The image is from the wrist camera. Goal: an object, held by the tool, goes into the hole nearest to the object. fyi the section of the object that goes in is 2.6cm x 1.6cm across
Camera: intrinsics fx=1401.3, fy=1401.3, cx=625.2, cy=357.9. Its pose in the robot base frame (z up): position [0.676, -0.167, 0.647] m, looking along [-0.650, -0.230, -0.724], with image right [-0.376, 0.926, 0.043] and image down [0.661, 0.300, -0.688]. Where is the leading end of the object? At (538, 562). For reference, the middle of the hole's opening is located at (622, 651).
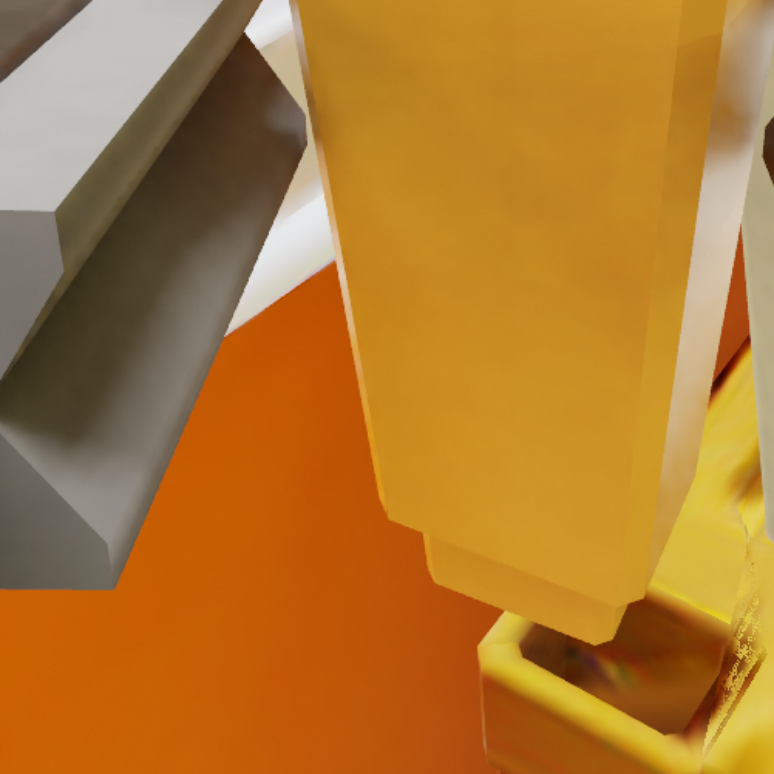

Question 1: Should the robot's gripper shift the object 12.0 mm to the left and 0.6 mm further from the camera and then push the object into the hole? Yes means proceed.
No. That move goes the wrong way. Swing the object's top 8° further from the camera, pivoting on its lower end. Roll it 9° clockwise, as seen from its top. Move the object 12.0 mm to the right and 0.6 mm further from the camera. Then slide it straight in.
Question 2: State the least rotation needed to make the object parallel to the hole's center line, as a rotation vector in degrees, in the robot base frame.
[3, -7, 0]
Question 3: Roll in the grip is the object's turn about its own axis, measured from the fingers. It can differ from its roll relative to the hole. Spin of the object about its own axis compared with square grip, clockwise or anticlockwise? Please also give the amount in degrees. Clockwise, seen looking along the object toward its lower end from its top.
Clockwise, 23°
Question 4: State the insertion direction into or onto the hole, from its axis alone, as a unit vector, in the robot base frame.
[0.00, 0.00, -1.00]
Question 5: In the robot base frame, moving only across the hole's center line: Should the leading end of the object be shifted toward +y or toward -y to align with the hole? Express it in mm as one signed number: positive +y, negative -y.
10.9
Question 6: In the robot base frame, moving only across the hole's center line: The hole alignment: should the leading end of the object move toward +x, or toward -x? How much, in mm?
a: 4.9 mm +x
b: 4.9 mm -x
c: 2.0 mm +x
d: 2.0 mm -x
b
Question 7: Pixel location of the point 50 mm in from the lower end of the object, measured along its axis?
(539, 336)
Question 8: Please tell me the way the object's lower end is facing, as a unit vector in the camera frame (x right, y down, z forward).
[-0.05, 0.58, 0.81]
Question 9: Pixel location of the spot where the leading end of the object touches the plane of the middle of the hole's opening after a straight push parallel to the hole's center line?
(539, 651)
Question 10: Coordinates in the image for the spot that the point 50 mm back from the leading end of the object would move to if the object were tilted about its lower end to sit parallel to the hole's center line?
(538, 286)
